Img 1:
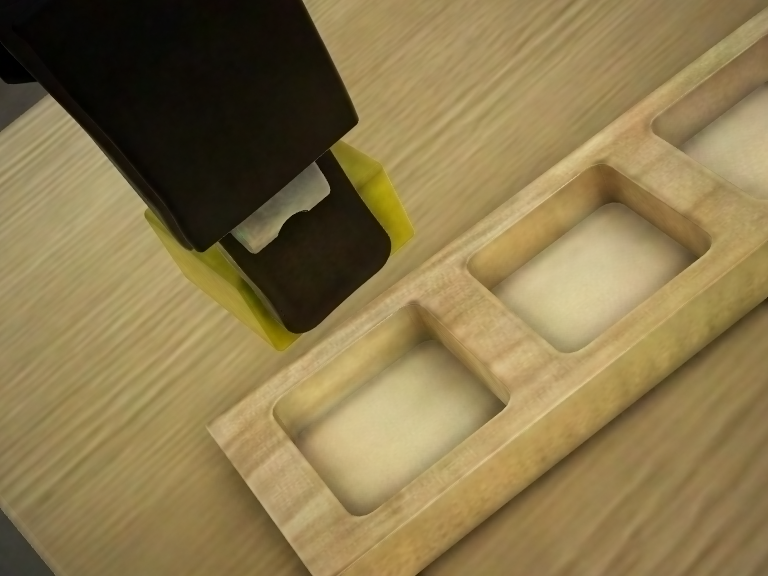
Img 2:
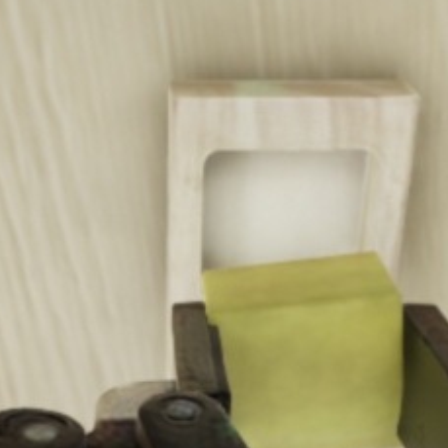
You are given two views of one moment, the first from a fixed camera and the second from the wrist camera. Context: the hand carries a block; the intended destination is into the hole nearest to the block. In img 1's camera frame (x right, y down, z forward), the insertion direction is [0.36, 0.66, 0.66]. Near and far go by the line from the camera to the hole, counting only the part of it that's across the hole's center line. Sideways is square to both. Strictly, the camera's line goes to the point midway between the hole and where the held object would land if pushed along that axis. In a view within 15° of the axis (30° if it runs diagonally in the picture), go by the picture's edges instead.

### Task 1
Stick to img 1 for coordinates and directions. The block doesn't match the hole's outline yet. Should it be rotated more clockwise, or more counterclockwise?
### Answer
It should be rotated more clockwise.
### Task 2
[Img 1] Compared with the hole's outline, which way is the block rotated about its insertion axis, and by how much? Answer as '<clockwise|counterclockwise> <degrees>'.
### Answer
counterclockwise 8
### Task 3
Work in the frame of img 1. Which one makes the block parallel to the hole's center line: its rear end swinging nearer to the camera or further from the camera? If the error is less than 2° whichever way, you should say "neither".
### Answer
neither
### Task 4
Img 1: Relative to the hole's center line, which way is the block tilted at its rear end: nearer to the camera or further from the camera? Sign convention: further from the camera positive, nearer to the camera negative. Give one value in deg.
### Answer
-1
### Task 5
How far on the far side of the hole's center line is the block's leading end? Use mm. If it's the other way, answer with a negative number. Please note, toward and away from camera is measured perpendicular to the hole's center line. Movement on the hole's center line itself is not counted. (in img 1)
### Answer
-7
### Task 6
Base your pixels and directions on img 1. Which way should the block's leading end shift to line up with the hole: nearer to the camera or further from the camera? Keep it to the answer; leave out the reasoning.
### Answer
further
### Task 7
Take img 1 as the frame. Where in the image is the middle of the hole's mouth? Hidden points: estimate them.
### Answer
(387, 403)
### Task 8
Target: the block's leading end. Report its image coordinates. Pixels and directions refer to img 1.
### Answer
(298, 257)
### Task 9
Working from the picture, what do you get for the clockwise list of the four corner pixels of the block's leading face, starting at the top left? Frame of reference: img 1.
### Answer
(185, 278), (313, 169), (419, 235), (282, 356)
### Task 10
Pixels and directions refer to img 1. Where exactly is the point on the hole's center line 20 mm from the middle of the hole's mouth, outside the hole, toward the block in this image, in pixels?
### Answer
(349, 339)
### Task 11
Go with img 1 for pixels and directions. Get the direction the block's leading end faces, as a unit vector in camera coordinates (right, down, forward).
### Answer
[0.35, 0.65, 0.68]
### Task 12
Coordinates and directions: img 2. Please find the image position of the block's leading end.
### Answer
(293, 333)
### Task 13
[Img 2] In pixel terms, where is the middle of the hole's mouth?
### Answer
(287, 229)
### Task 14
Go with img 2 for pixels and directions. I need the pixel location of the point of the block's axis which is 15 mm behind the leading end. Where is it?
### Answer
(307, 378)
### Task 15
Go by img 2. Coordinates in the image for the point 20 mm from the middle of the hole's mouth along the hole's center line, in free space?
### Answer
(303, 268)
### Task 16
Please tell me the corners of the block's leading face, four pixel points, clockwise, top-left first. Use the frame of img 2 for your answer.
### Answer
(200, 268), (377, 247), (381, 393), (216, 411)
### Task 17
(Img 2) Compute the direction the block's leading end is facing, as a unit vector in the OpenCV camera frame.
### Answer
[0.02, -0.42, 0.91]
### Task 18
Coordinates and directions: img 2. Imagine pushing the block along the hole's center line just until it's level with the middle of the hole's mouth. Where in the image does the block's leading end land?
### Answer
(255, 224)
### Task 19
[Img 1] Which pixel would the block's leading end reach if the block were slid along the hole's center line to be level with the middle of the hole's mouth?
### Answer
(400, 427)
